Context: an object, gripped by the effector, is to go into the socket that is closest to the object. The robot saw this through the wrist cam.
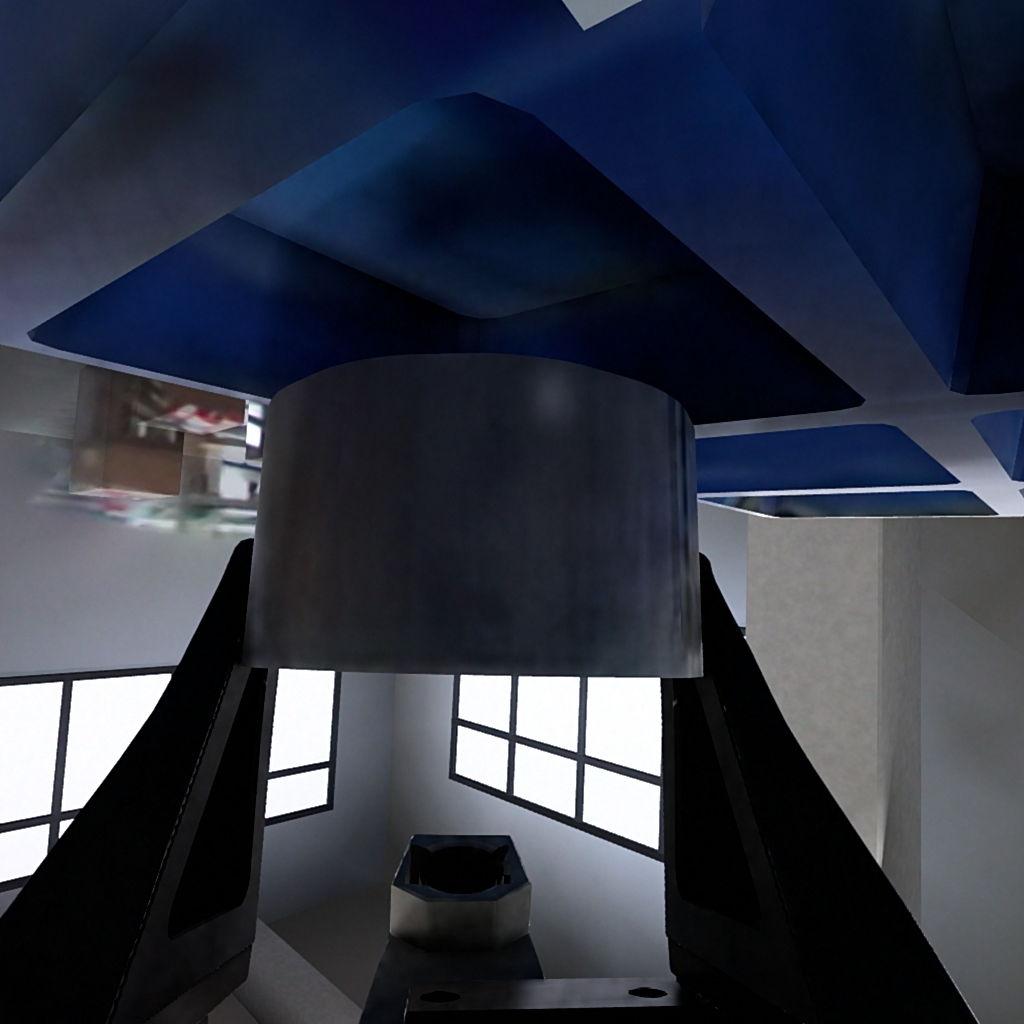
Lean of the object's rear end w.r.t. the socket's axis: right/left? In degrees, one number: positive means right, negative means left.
1

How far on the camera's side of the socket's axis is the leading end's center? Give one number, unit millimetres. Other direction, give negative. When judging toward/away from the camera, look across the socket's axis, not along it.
-8.1

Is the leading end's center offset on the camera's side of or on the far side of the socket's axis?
far side

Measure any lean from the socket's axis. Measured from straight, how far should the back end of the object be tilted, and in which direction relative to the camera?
8°, away from the camera

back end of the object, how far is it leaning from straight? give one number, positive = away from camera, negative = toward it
-8°

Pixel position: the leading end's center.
(483, 441)

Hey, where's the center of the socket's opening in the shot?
(477, 375)

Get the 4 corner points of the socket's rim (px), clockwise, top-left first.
(12, 339), (478, 61), (875, 406), (477, 447)

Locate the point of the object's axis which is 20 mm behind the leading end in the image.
(479, 550)

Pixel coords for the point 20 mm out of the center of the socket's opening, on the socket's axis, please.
(471, 491)

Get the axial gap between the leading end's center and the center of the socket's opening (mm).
10.0

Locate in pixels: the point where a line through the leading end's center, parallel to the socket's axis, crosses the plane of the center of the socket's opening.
(486, 388)

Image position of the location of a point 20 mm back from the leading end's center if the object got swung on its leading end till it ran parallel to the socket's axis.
(478, 551)
